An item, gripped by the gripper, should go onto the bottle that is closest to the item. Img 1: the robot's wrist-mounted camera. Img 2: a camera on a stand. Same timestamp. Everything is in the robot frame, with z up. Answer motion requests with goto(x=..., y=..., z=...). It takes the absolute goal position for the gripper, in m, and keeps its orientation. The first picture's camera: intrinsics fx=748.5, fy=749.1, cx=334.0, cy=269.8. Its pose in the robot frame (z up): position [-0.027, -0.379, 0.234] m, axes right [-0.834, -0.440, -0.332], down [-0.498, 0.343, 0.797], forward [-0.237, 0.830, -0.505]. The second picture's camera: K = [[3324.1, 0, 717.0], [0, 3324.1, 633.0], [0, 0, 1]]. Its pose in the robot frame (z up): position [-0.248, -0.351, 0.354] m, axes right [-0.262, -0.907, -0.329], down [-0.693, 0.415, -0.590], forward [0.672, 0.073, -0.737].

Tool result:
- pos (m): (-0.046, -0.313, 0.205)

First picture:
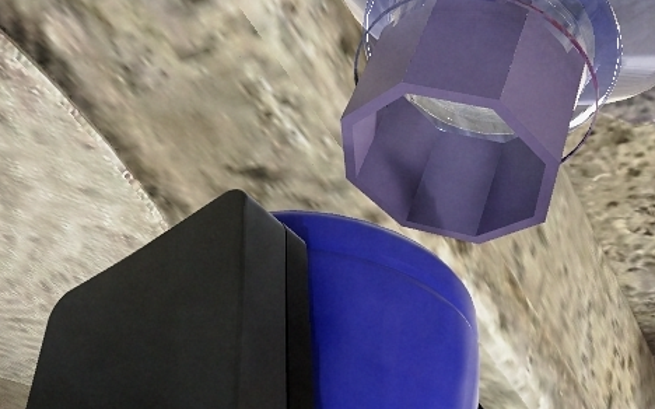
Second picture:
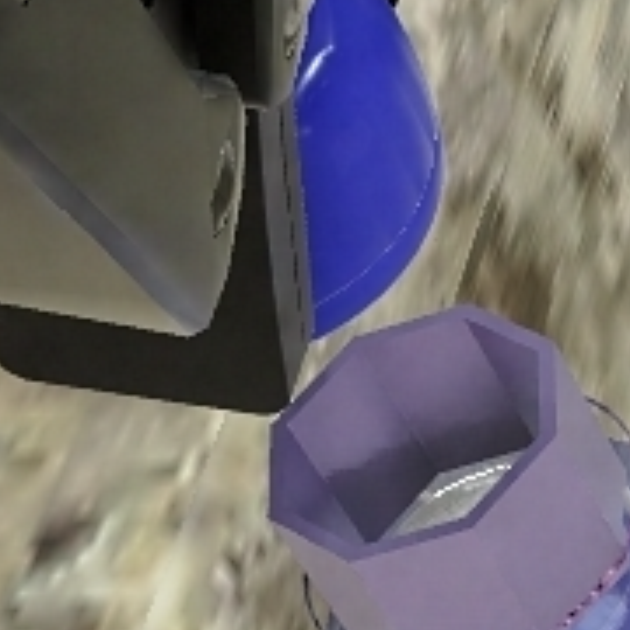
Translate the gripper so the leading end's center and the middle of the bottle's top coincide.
goto(x=-0.053, y=-0.316, z=0.184)
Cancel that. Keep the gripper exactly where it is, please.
goto(x=-0.046, y=-0.313, z=0.205)
